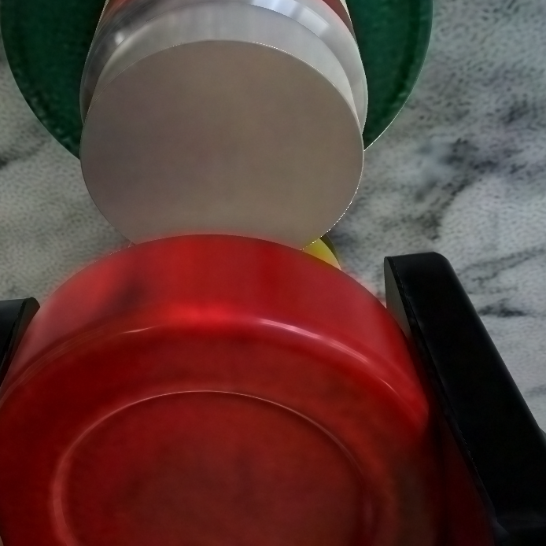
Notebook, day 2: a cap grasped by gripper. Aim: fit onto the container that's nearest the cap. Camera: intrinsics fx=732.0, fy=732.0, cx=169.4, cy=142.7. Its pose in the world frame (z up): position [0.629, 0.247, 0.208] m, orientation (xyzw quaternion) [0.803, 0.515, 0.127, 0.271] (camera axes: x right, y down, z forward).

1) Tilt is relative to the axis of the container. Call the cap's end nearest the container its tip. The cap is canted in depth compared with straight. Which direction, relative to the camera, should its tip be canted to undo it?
Toward the camera

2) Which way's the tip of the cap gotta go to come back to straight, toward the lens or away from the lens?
Toward

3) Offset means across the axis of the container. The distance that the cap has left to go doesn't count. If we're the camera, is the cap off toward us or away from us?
away from us

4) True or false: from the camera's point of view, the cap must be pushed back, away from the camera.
False

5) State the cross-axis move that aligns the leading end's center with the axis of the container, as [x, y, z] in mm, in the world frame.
[-6.8, 3.1, 0.0]

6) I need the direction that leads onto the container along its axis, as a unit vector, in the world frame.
[0.00, 0.00, -1.00]

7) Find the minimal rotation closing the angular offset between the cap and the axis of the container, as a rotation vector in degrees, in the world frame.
[5, 10, 0]

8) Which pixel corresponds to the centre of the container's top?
(219,167)

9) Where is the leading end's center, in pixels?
(213,408)

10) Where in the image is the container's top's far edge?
(216,270)

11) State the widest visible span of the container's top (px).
287

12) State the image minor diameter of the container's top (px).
229

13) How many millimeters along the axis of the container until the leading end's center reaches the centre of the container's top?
33.8 mm

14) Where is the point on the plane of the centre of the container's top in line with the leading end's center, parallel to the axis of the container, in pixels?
(219,208)

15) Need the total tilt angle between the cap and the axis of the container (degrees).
11
